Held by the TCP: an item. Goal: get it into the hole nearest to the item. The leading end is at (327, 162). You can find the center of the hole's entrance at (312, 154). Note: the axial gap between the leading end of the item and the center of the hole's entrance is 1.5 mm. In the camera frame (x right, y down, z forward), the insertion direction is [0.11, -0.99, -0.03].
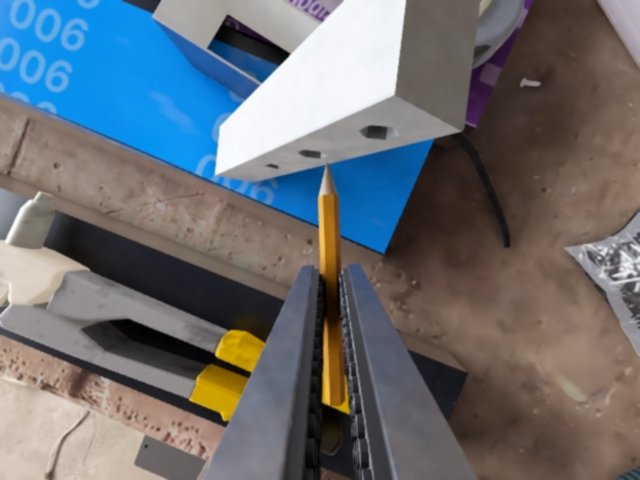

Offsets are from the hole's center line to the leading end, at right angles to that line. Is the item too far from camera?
Yes
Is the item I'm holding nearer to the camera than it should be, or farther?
It's farther than it should be.
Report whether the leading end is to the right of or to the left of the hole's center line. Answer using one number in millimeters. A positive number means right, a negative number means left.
+5.7
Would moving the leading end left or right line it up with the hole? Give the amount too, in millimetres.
Left, 5.7 mm
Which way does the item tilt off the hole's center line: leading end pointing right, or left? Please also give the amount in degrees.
Left, 8.5°
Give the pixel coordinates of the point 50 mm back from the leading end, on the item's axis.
(331, 299)
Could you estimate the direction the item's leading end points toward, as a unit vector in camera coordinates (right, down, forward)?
[-0.03, -1.00, -0.03]
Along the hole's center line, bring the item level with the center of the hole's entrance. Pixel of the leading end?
(327, 158)
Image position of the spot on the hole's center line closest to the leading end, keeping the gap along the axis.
(311, 158)
